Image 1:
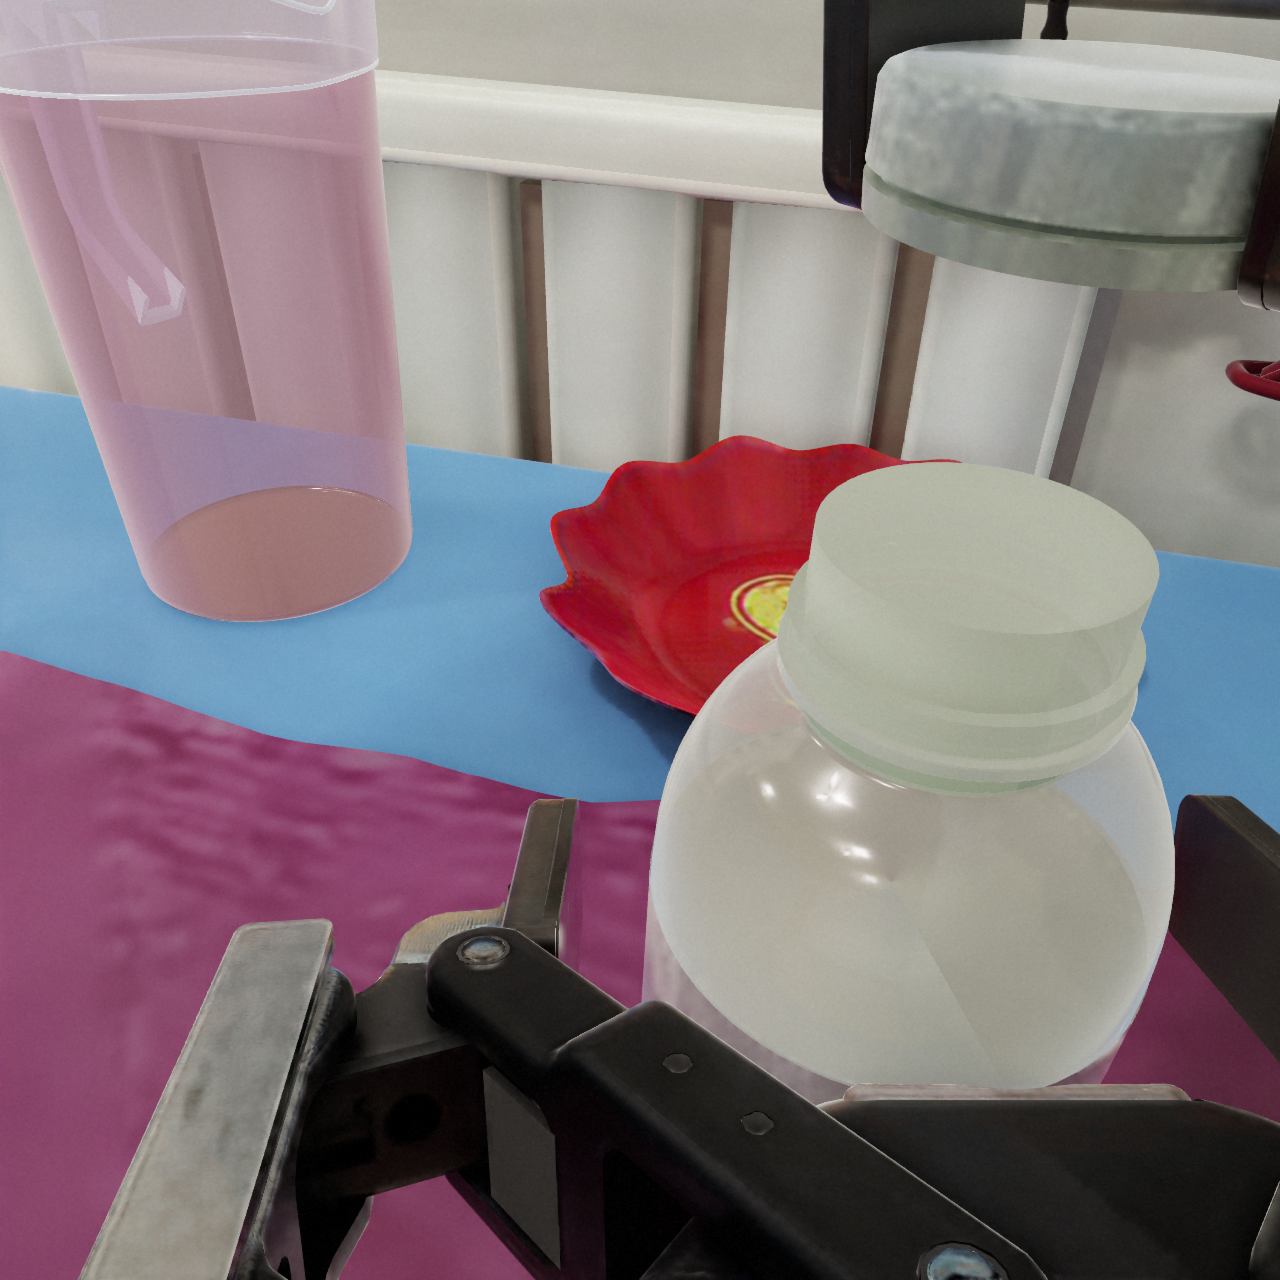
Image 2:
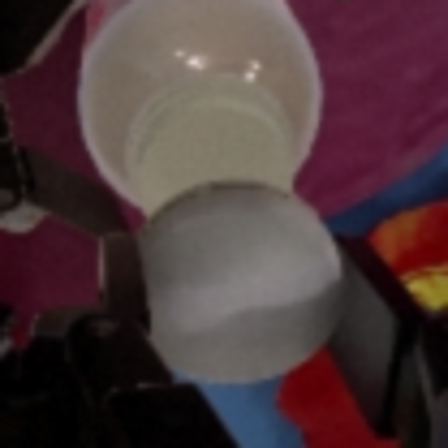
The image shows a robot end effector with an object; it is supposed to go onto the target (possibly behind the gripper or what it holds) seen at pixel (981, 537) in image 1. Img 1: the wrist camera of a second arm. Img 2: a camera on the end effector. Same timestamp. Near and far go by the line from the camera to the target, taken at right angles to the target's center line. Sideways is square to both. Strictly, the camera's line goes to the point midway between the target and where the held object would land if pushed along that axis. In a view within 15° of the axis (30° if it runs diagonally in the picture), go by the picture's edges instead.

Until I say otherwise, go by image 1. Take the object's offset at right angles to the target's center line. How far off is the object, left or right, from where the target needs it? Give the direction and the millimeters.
2.3 mm right
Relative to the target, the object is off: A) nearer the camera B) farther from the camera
B
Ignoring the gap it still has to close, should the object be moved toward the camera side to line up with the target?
Yes
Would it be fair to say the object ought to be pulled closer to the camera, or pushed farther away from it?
pulled
